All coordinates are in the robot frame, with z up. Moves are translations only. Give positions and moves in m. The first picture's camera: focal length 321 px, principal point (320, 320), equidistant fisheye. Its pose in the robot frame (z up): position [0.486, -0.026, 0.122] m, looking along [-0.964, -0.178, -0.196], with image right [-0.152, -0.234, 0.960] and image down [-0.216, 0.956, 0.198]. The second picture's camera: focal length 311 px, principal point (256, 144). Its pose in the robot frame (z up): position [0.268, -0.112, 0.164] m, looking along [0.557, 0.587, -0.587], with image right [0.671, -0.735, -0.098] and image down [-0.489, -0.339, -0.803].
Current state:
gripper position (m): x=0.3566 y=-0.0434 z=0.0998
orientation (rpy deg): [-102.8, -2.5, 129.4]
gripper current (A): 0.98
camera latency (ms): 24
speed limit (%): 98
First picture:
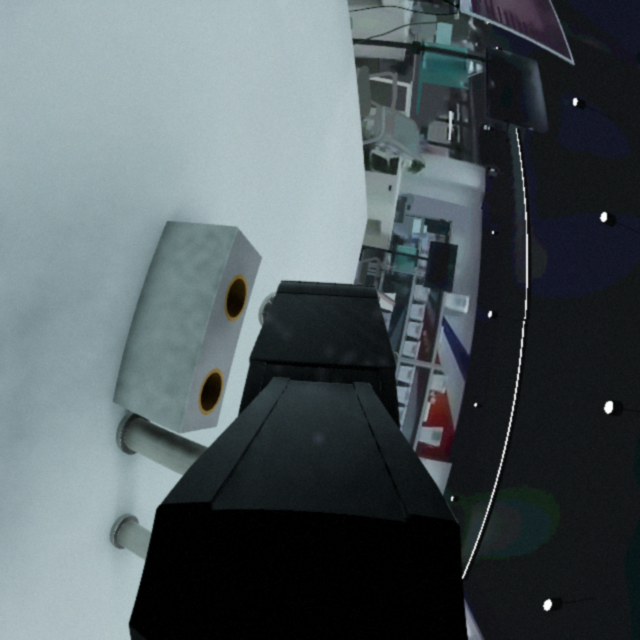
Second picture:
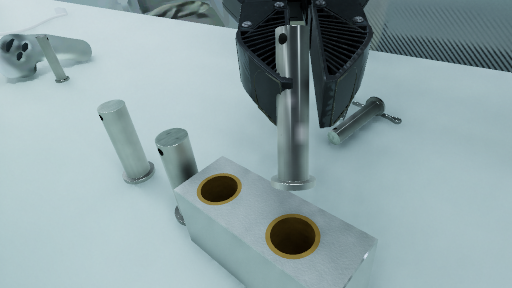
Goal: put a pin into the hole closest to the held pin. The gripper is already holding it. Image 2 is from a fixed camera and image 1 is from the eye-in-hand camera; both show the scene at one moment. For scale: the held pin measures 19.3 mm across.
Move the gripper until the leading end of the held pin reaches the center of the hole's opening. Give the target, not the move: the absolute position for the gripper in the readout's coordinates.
x=0.3500 y=-0.0470 z=0.0755
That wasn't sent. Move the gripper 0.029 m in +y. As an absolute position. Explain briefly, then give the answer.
Now at x=0.3566 y=-0.0434 z=0.0998
Move by x=0.0000 y=0.0290 z=0.0000
x: 0.3566 + 0.0000 = 0.3566
y: -0.0434 + 0.0290 = -0.0144
z: 0.0998 + 0.0000 = 0.0998
Final answer: x=0.3566 y=-0.0144 z=0.0998
